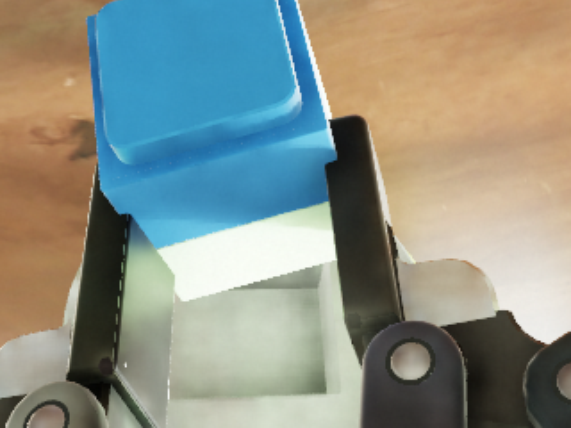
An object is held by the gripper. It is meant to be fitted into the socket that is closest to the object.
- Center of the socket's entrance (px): (252, 317)
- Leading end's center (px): (258, 195)
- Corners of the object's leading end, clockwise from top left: (160, 146), (327, 100), (366, 251), (181, 302)
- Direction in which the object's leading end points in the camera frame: [0.16, 0.57, 0.81]
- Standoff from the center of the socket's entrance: 34 mm
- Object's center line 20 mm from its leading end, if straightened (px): (266, 125)
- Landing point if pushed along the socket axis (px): (247, 291)
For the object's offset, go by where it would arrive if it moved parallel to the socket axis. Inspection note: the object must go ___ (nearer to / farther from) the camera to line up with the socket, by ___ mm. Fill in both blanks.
Nearer to, 6 mm
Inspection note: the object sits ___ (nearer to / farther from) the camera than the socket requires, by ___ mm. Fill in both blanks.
Farther from, 6 mm
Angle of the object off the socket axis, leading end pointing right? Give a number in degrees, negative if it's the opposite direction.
16
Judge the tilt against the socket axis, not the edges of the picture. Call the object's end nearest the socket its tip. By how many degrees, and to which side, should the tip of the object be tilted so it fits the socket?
16° to the left
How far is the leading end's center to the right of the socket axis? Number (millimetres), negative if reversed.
-2
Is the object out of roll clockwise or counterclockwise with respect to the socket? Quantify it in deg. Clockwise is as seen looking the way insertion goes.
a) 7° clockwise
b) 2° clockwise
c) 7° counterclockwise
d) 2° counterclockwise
c
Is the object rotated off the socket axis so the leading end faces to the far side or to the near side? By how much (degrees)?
7° to the far side
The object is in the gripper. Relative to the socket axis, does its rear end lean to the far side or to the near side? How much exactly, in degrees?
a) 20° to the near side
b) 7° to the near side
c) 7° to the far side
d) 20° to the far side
b
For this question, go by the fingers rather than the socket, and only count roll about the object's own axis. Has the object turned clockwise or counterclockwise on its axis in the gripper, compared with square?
Counterclockwise
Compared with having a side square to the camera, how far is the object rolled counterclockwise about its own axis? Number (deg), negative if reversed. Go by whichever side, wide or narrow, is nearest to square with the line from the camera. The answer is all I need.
-12
